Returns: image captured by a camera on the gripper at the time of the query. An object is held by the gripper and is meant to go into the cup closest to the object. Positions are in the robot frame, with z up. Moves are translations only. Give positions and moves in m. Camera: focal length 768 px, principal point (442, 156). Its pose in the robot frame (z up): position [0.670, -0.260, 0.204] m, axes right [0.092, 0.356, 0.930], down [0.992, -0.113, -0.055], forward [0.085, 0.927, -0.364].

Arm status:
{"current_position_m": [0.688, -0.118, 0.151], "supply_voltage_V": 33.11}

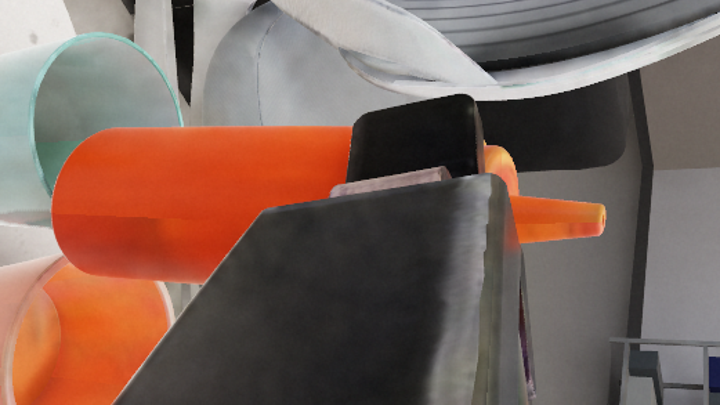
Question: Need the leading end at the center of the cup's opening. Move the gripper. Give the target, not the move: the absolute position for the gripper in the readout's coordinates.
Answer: [0.673, -0.111, 0.148]
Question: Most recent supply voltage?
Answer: 33.11 V
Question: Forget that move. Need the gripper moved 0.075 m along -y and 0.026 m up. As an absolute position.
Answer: [0.688, -0.193, 0.177]
